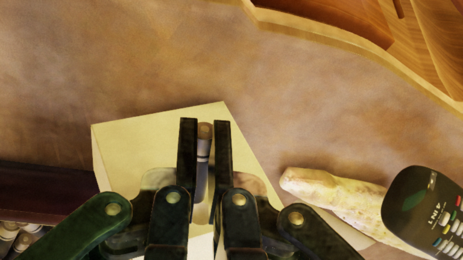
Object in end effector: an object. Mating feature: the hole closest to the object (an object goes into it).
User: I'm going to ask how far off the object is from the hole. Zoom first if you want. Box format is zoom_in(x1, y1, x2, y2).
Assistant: zoom_in(120, 110, 250, 240)
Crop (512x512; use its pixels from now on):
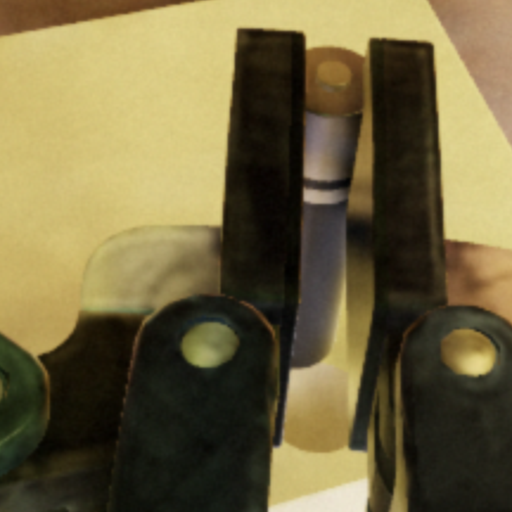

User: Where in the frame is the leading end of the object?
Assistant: [292, 336]

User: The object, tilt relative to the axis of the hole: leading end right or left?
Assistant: right

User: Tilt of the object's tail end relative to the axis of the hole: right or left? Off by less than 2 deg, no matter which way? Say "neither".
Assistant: neither

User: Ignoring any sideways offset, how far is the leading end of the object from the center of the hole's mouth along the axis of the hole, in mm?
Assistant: 7.8 mm

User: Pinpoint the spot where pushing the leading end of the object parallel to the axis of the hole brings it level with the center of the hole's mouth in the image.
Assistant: [284, 373]

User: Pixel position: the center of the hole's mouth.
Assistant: [317, 406]

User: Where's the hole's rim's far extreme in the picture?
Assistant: [326, 363]

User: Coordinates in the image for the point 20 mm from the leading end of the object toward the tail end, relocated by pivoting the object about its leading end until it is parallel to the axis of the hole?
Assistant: [313, 232]

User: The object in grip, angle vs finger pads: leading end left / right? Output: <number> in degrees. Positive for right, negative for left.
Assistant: 0

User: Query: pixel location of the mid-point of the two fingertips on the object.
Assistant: [327, 101]

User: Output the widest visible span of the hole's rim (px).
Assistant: 105

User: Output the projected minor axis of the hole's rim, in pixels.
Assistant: 89

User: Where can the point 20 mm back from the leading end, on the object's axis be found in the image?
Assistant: [309, 227]

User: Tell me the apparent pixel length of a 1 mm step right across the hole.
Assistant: 8.4

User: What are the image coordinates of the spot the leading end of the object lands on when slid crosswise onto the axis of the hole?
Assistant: [325, 370]

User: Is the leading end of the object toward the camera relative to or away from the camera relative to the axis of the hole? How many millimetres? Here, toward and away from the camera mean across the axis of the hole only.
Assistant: 3.7 mm away

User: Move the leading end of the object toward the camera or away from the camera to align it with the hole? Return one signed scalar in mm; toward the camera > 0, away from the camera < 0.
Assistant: +3.7

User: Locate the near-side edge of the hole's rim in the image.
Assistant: [307, 451]

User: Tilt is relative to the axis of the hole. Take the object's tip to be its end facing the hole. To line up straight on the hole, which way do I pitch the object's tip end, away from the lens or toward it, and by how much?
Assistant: Away from the lens, 2°

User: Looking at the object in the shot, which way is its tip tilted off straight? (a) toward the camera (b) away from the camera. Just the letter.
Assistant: a

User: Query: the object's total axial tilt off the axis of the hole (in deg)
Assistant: 2
